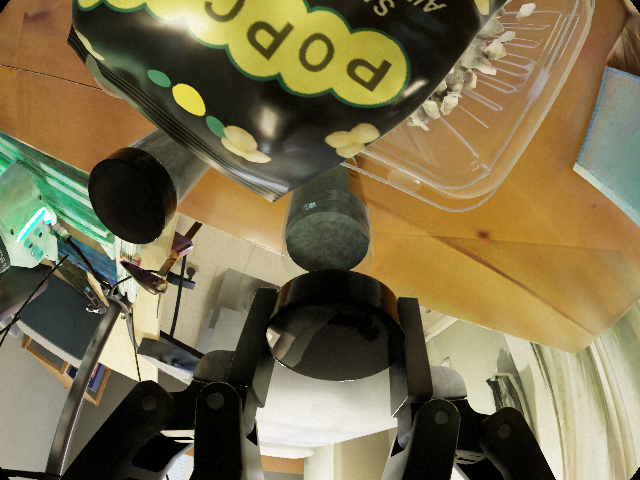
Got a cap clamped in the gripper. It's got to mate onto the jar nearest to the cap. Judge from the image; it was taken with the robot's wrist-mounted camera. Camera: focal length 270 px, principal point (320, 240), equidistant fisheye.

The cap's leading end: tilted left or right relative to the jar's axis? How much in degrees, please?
4 deg right
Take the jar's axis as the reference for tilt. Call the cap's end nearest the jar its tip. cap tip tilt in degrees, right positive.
4
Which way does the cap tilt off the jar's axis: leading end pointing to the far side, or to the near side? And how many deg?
6 deg to the far side
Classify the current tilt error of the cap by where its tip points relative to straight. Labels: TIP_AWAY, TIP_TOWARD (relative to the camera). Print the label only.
TIP_AWAY
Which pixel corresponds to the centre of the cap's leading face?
(335, 318)
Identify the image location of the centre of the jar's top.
(327, 246)
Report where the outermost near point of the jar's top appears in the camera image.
(326, 211)
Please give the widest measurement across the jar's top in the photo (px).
82
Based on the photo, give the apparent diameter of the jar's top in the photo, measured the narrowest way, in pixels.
62
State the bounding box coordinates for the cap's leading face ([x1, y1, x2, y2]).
[271, 268, 401, 354]
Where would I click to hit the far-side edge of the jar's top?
(328, 275)
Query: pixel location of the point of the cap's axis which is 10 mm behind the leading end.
(334, 342)
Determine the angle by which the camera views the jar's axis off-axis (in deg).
40
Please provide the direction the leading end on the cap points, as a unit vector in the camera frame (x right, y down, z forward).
[0.09, -0.54, 0.84]
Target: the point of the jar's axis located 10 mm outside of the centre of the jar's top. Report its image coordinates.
(327, 262)
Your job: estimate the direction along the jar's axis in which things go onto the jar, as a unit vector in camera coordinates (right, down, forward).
[0.02, -0.63, 0.78]
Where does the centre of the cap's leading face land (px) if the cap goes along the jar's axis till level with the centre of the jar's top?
(333, 246)
